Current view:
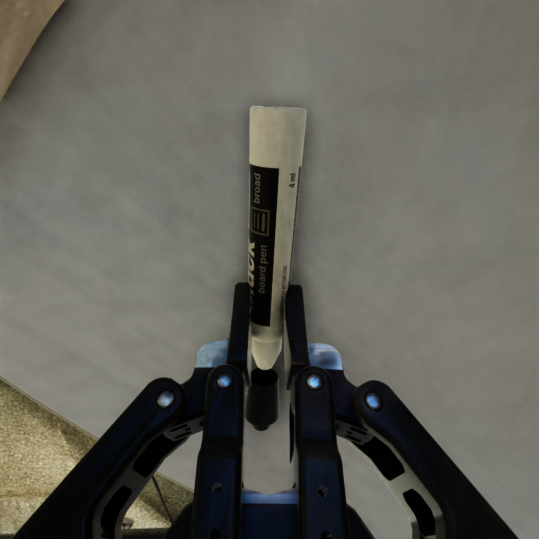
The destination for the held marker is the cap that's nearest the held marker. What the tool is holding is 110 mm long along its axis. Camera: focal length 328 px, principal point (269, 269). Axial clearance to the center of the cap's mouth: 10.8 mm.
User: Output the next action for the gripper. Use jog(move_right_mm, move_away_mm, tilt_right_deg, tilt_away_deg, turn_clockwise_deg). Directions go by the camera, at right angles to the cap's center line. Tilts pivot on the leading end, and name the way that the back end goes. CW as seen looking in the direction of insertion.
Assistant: jog(-0.3, 4.2, 0, 7, 0)
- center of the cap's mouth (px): (263, 376)
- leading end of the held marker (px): (264, 363)
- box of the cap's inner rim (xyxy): [249, 368, 277, 386]
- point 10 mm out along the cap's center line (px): (264, 360)
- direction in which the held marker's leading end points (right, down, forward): [-0.05, 0.89, 0.46]
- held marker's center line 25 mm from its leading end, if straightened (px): (267, 317)
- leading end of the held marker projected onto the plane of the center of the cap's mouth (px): (263, 382)
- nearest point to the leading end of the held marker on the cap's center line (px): (264, 358)
